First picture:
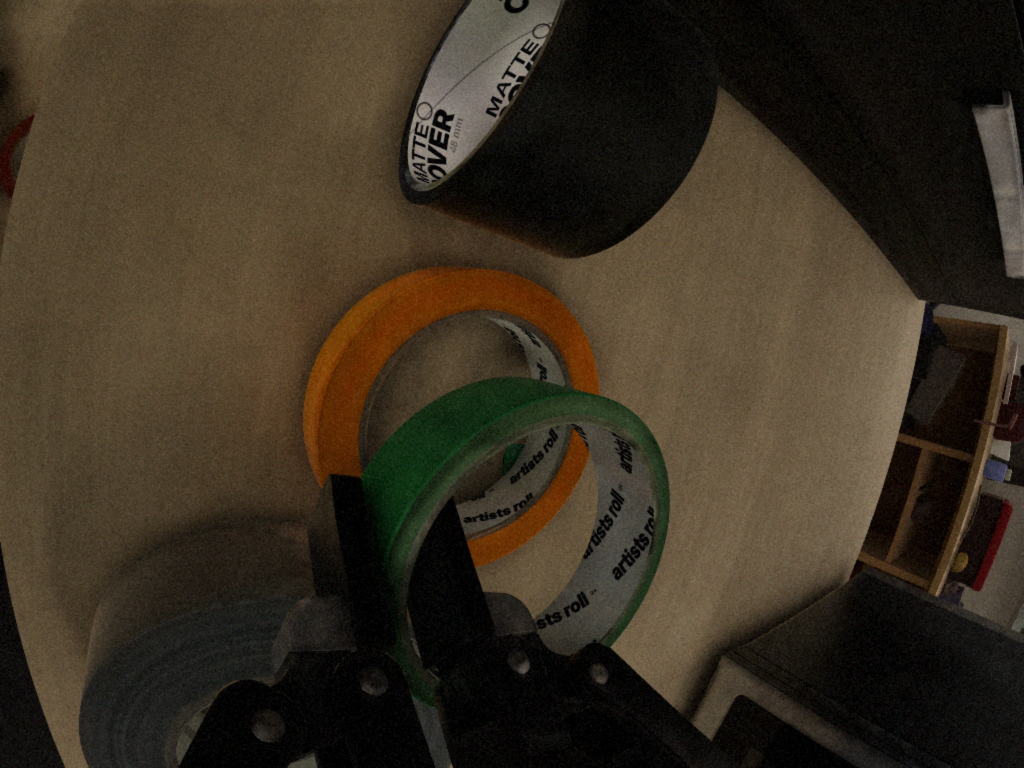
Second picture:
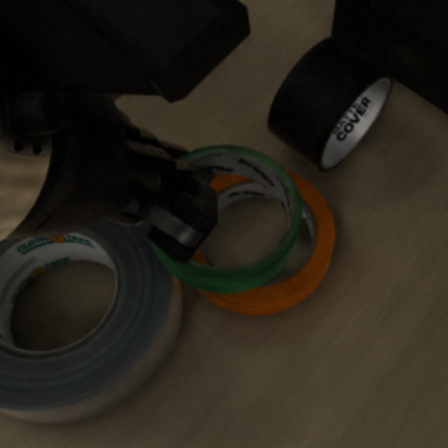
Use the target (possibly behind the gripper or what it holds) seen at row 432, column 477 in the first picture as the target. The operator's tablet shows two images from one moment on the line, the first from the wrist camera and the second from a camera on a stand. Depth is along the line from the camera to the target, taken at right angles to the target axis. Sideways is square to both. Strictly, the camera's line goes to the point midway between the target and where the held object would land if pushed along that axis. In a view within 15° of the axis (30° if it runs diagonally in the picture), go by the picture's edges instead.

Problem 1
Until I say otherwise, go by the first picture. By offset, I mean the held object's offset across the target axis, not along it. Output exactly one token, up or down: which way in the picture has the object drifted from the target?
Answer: down

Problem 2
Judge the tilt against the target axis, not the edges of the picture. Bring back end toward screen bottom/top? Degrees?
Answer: Toward screen bottom, 3°

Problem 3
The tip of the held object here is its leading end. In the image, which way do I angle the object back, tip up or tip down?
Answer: Tip up

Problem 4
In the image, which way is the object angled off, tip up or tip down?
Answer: Tip down
